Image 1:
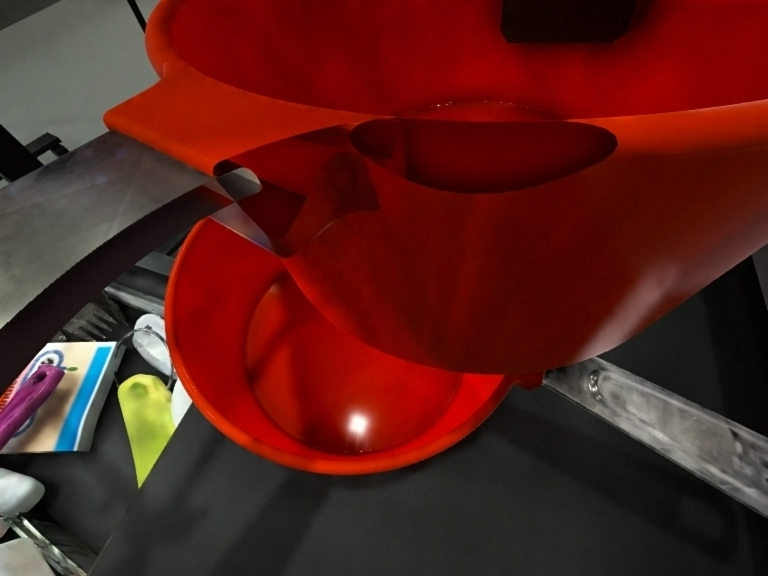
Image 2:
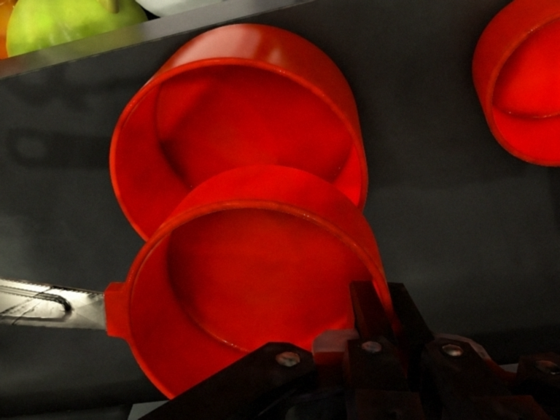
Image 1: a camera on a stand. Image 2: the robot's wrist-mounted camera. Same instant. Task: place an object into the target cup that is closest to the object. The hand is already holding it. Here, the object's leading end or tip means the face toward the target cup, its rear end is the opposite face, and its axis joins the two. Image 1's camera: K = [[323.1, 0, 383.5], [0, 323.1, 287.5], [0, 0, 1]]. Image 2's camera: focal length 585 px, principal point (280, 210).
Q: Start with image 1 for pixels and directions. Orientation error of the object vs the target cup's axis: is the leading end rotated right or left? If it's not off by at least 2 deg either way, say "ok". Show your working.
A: Leading end at (464, 199)
20 mm back along its center line: (479, 87)
If it were straight, that would be at (504, 94)
The difference has a component of 24.8 px left
At about 7.19 px/mm, that's 24.8 / 7.19 = 3.4 mm
Its rear end leans asin(3.4 / 20) = 10° that way, so its leading end points right
Answer: right

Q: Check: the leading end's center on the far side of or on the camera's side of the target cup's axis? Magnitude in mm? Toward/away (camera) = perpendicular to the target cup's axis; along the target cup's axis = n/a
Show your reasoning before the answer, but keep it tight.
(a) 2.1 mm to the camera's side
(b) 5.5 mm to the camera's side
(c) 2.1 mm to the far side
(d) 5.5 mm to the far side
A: Image 1: leading end at (464, 199), target cup at (356, 269)
Image 2: leading end at (269, 267), target cup at (236, 184)
Let g be the gap along the axis, d the offset away from image 1's camera, and s the offset to the right in image 1
s ≈ 20.4 mm
In image 1 it looks 12.9 mm out along the axis: 0.54 g + 0.82 d - 0.2 s = 12.9
In image 2 it looks 22.5 mm out along the axis: 0.53 g - 0.54 d + 0.65 s = 22.5
Solving: g = 23.1 mm, d = 5.5 mm
Answer: d

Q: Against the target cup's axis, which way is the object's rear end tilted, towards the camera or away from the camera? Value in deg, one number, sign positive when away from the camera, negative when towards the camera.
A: 4
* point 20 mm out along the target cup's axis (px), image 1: (354, 214)
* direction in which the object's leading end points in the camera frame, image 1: [0.10, 0.57, 0.82]
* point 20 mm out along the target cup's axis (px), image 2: (227, 217)
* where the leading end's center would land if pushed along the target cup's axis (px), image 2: (276, 226)
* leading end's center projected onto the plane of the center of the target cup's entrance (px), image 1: (439, 265)
